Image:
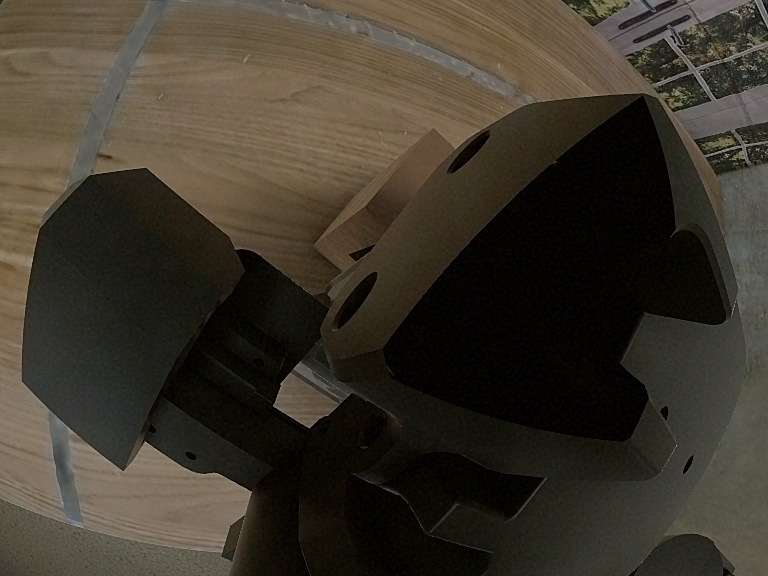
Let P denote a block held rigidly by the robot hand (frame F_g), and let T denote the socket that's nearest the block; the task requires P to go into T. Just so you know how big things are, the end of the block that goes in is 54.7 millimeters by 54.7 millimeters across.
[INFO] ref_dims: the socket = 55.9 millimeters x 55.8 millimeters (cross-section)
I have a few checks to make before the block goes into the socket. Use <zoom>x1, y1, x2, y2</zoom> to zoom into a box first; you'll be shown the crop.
<zoom>220, 240, 440, 460</zoom>
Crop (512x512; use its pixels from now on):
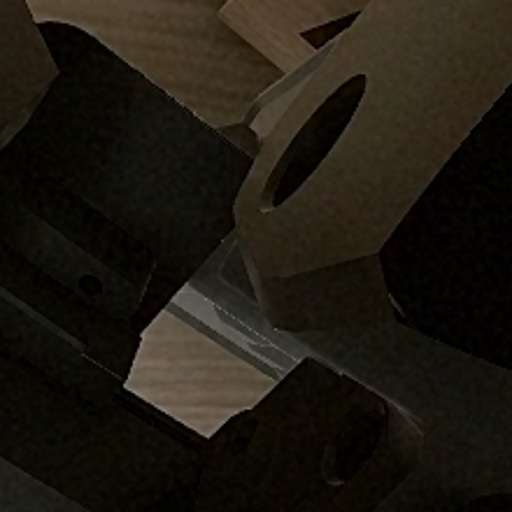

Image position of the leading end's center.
x=399, y=138

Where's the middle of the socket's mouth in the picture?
x=426, y=103

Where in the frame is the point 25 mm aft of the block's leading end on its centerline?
x=343, y=235

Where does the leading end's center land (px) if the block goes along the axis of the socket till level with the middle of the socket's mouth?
x=425, y=102

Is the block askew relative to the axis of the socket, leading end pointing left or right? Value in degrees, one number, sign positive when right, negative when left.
-5

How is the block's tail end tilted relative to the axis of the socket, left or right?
Right

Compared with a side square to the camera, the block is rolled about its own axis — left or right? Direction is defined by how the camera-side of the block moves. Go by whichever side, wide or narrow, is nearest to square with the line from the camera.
Right

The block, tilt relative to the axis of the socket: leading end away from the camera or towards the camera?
Away
